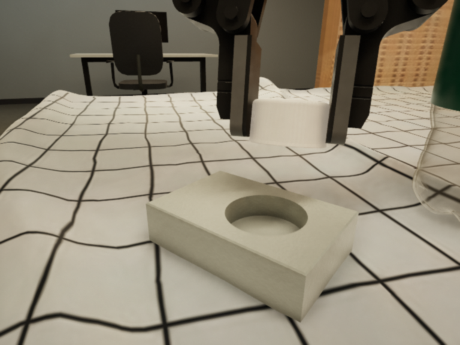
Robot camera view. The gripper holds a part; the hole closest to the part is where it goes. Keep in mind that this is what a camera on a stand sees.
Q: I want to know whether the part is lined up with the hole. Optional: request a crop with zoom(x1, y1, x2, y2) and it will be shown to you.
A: zoom(180, 60, 380, 260)
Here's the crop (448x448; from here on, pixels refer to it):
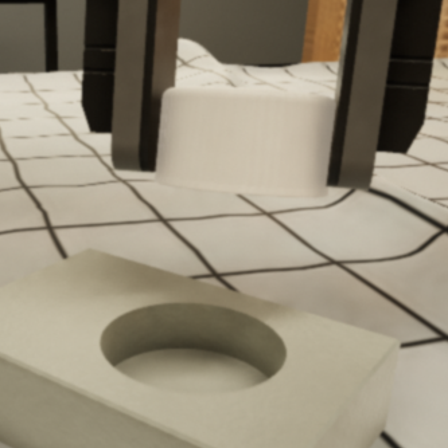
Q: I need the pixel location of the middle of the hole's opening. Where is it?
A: x=192, y=342
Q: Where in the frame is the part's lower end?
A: x=239, y=188
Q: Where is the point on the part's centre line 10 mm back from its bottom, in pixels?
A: x=244, y=133
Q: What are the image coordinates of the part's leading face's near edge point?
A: x=241, y=194
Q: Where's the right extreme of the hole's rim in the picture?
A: x=286, y=350
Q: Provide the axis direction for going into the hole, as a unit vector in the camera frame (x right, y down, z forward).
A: [-0.01, 0.93, 0.37]
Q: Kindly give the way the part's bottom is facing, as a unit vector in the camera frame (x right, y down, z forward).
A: [-0.07, 0.98, 0.17]
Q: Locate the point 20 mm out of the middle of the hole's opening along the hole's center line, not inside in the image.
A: x=198, y=235
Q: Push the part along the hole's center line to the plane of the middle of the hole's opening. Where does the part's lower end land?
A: x=230, y=303
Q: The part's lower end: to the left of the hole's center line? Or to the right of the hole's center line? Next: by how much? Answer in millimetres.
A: Right, 6.5 mm
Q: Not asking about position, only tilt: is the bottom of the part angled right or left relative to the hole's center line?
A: Left
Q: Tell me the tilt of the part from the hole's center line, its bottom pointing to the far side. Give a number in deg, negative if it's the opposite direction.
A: -12
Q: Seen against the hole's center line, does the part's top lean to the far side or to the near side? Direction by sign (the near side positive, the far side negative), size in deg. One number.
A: -12
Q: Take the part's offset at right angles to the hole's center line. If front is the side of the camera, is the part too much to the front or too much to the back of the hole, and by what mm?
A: Too much to the back, 17.0 mm.
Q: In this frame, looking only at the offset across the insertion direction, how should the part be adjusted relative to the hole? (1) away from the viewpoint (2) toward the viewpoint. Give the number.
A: 2
